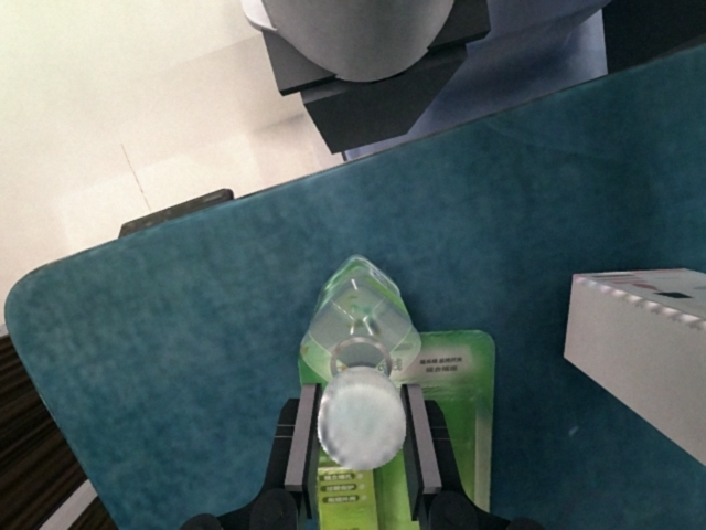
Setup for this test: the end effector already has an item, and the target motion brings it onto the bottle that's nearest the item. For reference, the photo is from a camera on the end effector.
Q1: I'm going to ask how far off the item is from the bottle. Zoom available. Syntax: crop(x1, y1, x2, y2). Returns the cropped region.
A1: crop(250, 280, 440, 470)
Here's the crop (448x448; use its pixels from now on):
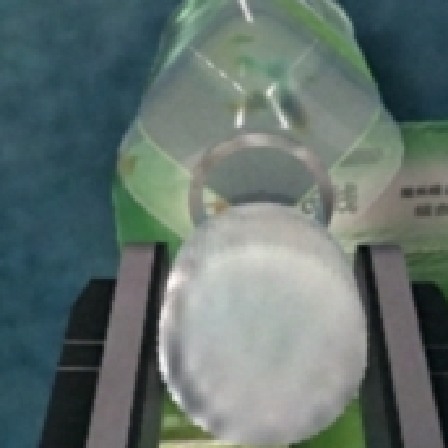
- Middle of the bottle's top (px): (260, 202)
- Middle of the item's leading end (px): (261, 293)
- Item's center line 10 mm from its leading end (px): (262, 323)
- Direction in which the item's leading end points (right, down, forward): [0.01, -0.05, 1.00]
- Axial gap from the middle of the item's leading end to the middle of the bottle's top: 36.5 mm
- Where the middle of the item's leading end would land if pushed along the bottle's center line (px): (258, 188)
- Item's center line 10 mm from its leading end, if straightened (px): (262, 332)
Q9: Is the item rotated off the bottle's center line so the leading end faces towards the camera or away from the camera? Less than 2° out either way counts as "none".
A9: Away
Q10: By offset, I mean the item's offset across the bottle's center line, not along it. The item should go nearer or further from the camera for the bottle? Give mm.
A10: Further, 3.2 mm.
